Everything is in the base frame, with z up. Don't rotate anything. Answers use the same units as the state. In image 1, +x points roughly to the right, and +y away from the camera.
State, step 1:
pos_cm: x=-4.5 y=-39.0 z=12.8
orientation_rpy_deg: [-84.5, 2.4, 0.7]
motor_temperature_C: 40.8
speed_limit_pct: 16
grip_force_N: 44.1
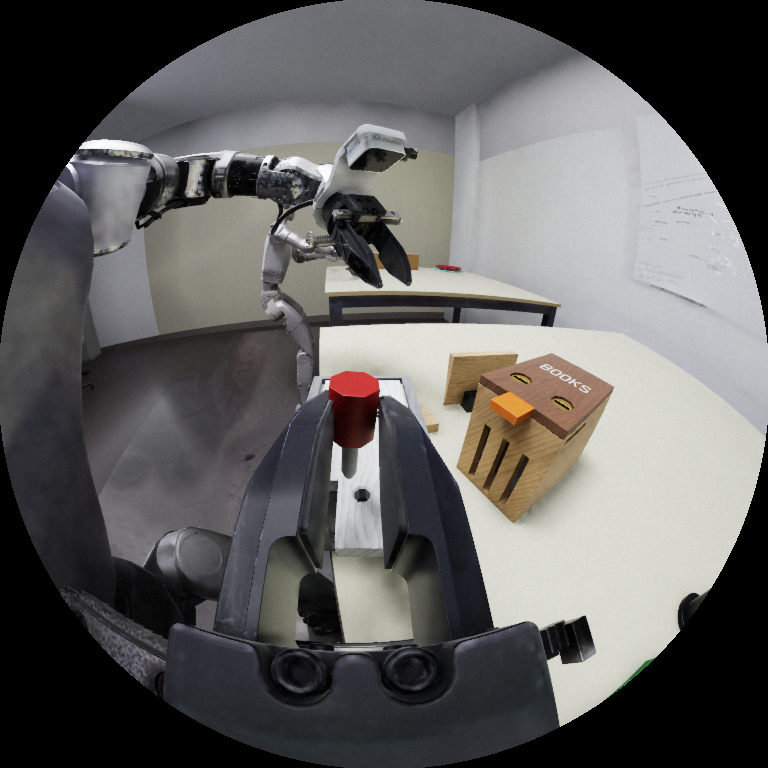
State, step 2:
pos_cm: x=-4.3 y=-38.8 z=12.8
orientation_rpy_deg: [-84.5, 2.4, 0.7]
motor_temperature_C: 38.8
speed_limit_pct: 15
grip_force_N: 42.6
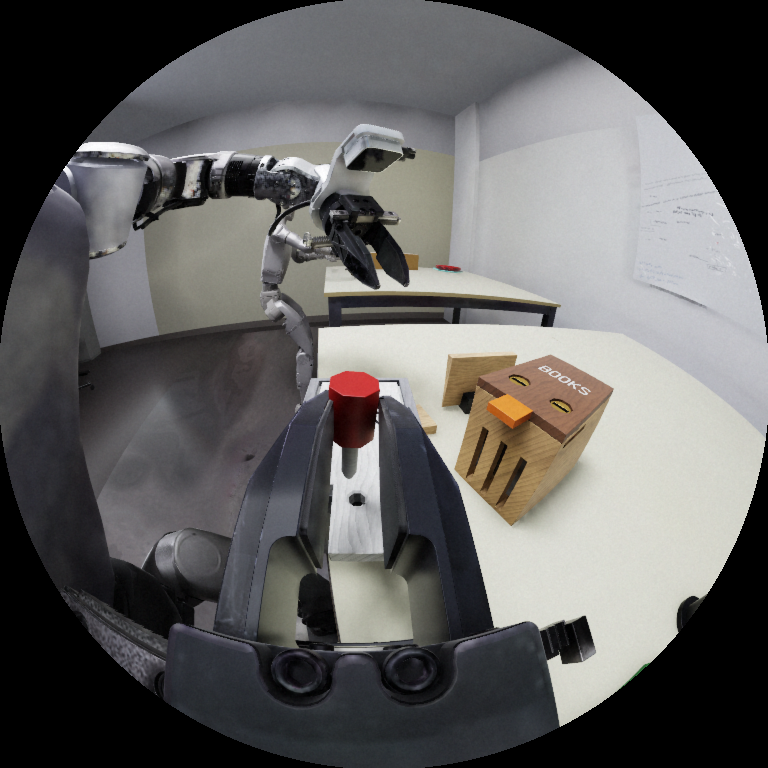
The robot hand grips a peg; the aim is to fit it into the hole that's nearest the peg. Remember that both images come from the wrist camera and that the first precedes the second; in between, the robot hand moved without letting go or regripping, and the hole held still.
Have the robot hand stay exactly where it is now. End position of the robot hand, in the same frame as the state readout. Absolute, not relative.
x=-4.3 y=-38.8 z=12.8
